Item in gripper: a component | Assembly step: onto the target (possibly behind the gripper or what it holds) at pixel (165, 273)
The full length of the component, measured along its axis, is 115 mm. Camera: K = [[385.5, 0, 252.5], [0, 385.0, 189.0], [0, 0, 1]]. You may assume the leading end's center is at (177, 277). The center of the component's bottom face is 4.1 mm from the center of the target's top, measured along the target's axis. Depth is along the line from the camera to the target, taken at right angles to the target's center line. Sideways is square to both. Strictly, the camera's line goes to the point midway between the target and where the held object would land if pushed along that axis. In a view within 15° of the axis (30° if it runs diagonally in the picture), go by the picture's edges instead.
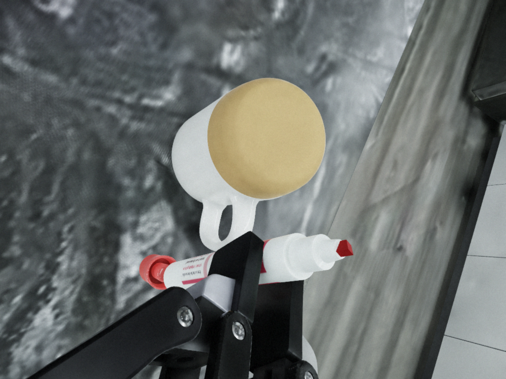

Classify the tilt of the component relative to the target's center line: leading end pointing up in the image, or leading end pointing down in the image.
Down
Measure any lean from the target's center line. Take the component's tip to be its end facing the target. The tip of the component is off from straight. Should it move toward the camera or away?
away
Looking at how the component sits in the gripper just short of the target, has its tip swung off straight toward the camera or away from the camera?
Its tip has swung 6° toward the camera.
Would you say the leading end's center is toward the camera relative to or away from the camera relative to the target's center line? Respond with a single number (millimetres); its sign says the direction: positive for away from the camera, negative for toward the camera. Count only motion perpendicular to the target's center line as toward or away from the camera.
5.5
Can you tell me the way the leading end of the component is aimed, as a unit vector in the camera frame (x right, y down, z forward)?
[-0.63, 0.25, 0.74]
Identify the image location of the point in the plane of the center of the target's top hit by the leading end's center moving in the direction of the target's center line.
(175, 276)
